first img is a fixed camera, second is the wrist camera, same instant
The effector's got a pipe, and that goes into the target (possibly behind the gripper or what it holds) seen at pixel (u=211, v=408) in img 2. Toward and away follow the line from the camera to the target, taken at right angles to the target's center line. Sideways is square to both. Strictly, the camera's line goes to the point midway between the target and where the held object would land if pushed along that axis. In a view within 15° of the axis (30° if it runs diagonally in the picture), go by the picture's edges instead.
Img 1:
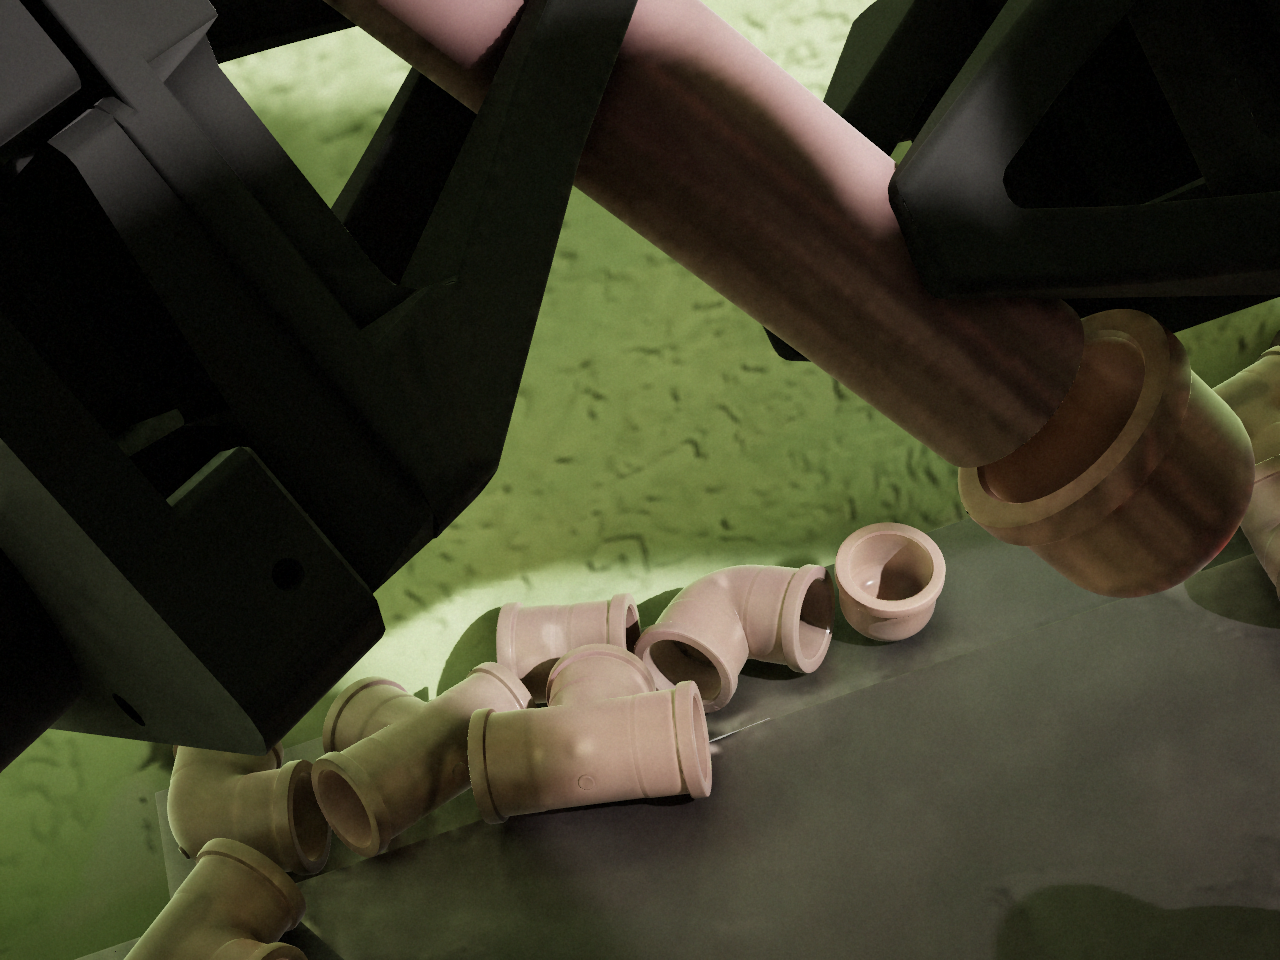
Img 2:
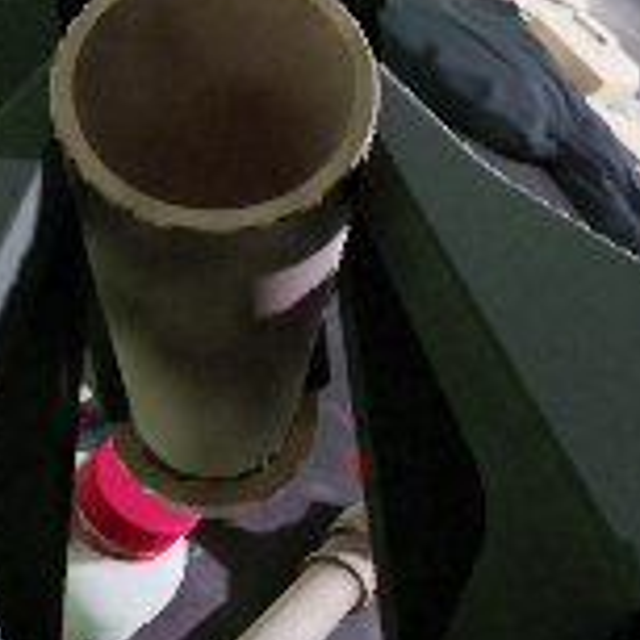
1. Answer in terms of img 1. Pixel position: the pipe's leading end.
(1007, 384)
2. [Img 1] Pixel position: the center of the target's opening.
(1058, 415)
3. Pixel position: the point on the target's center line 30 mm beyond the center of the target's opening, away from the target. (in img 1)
(909, 284)
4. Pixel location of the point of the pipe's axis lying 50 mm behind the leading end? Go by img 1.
(733, 169)
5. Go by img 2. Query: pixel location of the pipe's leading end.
(213, 402)
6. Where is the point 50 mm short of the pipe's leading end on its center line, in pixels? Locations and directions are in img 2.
(213, 312)
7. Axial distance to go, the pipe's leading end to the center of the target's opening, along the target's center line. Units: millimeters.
9.9 mm
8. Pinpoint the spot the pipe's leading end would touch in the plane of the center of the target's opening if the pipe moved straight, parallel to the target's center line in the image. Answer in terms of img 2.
(214, 418)
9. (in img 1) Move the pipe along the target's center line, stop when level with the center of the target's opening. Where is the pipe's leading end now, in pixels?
(1055, 426)
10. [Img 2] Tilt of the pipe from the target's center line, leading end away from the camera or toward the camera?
away
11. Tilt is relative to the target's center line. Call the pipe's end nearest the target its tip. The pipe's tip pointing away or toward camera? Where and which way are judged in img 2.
away
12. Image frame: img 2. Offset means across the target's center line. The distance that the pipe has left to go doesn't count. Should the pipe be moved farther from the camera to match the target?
Yes
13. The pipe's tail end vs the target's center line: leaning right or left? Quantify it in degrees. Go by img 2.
0 degrees
